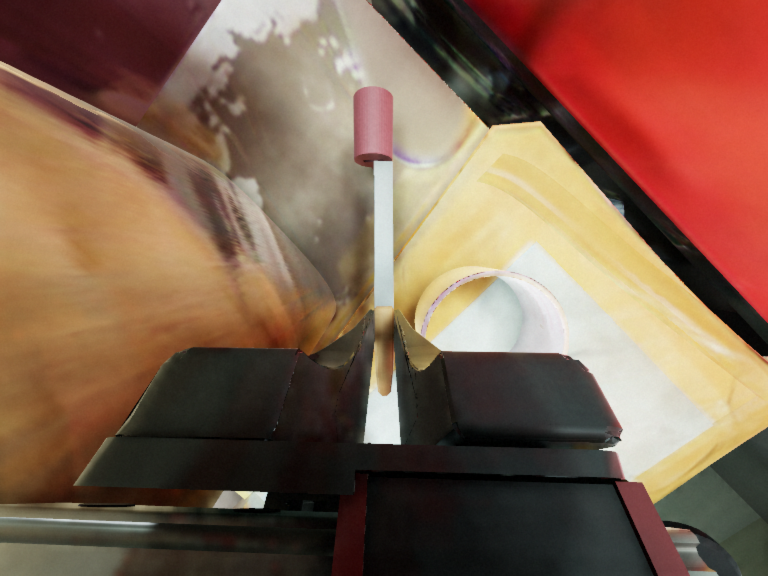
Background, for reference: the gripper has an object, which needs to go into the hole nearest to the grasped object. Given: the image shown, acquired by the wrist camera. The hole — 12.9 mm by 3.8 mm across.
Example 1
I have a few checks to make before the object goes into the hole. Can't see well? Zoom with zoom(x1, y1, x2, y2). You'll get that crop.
zoom(350, 150, 450, 250)
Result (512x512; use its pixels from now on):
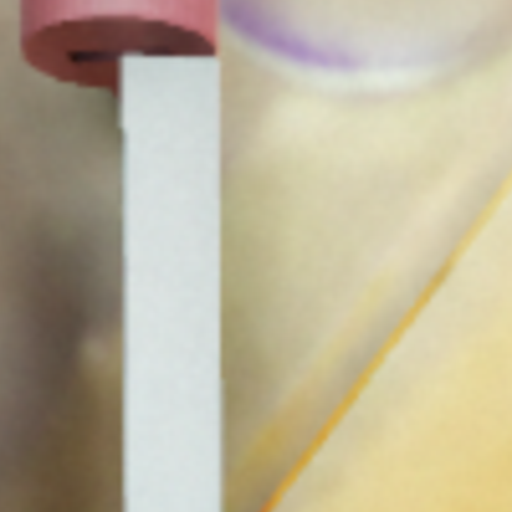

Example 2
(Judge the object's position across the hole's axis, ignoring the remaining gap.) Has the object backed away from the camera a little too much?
No

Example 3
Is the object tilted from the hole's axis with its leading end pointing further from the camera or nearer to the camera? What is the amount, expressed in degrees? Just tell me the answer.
Further, 10°

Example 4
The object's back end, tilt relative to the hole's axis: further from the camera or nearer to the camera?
Nearer

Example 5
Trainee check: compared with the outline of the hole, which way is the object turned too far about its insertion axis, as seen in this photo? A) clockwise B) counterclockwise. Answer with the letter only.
A
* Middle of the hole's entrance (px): (119, 55)
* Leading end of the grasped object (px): (169, 60)
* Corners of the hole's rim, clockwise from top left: (65, 52), (167, 47), (172, 58), (72, 63)
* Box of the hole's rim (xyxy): [65, 47, 172, 63]
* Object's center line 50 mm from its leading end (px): (171, 472)
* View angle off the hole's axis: 71°
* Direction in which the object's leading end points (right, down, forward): [0.00, -1.00, 0.03]
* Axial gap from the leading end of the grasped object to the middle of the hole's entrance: 2.2 mm
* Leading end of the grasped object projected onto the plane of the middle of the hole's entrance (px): (169, 40)
